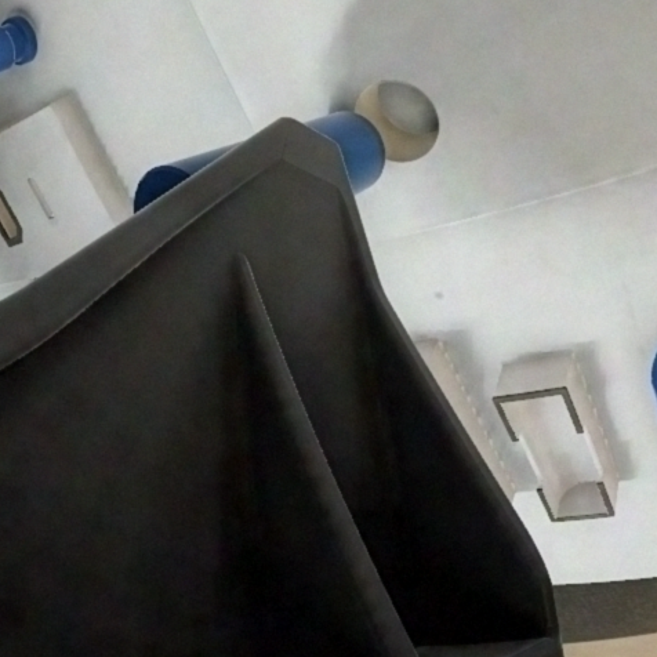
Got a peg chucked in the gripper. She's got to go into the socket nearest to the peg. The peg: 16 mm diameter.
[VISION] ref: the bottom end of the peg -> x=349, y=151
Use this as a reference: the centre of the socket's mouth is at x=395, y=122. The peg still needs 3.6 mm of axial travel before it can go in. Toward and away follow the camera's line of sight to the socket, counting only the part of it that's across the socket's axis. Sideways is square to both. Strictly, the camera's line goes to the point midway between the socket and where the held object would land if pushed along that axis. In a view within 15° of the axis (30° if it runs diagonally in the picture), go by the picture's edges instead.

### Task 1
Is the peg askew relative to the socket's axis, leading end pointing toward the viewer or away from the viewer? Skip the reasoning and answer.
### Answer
Away
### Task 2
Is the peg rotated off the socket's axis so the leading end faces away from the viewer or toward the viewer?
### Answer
Away
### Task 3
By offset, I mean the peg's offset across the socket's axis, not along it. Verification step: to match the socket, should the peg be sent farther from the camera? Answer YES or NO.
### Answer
NO
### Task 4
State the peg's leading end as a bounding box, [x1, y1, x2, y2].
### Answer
[313, 111, 386, 191]
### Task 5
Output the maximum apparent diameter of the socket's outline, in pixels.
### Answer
88 px
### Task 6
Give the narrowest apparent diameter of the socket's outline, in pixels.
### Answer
77 px
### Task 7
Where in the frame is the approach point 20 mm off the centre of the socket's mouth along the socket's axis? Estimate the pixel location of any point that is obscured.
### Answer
x=358, y=169
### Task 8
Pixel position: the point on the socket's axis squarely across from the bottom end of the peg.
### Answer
x=389, y=129
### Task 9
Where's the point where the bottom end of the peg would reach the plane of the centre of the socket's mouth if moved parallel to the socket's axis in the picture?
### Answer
x=355, y=143
